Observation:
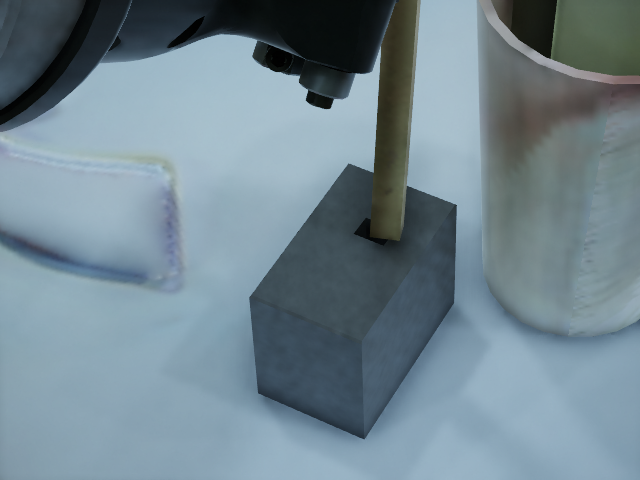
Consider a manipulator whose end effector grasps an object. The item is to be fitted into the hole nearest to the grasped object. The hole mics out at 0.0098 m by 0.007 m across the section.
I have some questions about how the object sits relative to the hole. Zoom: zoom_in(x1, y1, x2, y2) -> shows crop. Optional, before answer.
zoom_in(290, 160, 430, 300)
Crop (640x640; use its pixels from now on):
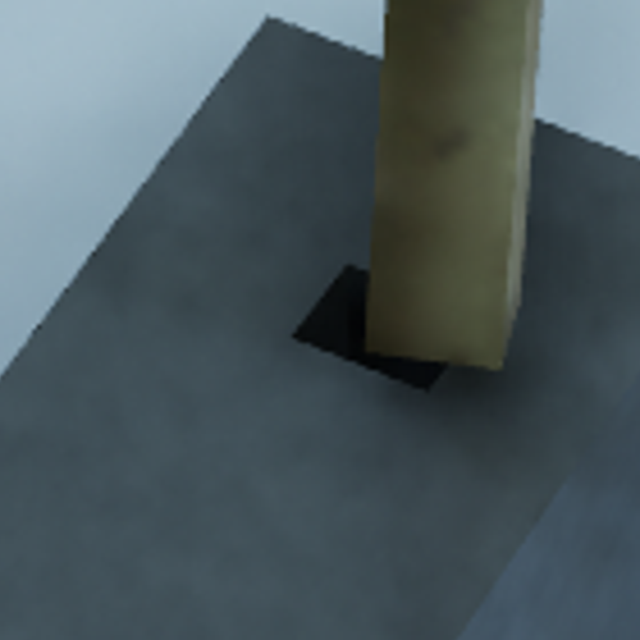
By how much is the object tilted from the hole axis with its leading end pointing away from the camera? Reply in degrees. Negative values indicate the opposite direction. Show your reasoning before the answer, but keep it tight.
Leading end at (442, 328)
20 mm back along its center line: (457, 93)
If it were straight, that would be at (439, 109)
The difference has a component of 16.6 px away from the camera
At about 12.3 px/mm, that's 16.6 / 12.3 = 1.3 mm
Its upper end leans asin(1.3 / 20) = 4° that way, so its leading end points towards the camera
=> -4
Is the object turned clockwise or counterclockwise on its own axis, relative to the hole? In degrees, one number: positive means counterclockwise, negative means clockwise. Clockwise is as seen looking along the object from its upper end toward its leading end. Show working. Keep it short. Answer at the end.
Across its leading end, its midline runs from (373, 318) to (511, 339)
Matched to the hole, that would run from (380, 303) to (504, 354)
So it's rolled about 19° counterclockwise
=> 19
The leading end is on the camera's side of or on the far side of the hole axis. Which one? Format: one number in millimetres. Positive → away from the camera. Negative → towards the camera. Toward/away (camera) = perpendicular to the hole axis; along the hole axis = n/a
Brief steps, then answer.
Leading end at (442, 328), hole at (387, 327)
Gap along the axis ≈ 2.1 mm
Pushed straight in, it lands at (442, 351)
Its miss has a component of 24.9 px towards the camera
Scale that way ≈ 12.21 px/mm
Offset = 24.9 / 12.21 = 2.0 mm
=> -2.0
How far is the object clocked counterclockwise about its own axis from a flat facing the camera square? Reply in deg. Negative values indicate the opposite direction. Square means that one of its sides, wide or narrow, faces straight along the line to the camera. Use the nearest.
-7
